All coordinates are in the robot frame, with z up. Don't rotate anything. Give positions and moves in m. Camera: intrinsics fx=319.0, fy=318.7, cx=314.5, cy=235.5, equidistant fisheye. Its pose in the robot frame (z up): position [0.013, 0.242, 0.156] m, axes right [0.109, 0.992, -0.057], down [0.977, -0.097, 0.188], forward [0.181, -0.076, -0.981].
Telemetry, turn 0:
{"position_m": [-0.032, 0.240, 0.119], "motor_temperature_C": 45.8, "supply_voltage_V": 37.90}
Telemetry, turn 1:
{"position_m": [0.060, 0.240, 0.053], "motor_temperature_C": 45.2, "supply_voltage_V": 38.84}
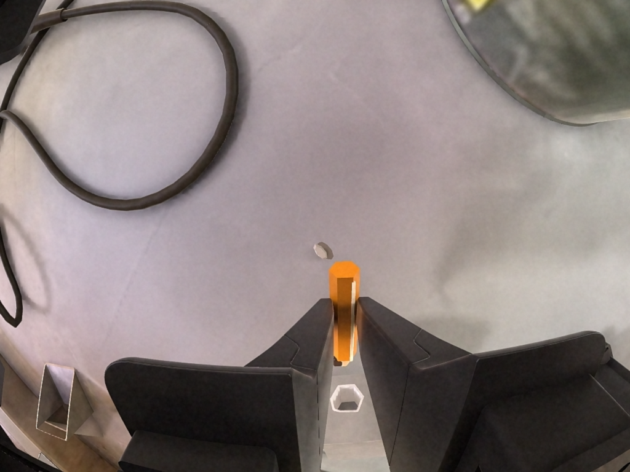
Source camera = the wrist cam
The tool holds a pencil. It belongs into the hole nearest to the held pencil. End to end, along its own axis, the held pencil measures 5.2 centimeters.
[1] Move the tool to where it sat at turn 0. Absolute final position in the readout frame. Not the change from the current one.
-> [-0.032, 0.240, 0.119]
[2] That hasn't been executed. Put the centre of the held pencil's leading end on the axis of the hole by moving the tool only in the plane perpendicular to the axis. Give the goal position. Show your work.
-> Now at [0.060, 0.240, 0.053]
Move by [0.004, 0.000, 0.008]
x: 0.060 + 0.004 = 0.064
y: 0.240 + 0.000 = 0.240
z: 0.053 + 0.008 = 0.061
So: [0.064, 0.240, 0.061]
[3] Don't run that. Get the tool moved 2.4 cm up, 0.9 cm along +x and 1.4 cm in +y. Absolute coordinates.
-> [0.069, 0.254, 0.077]
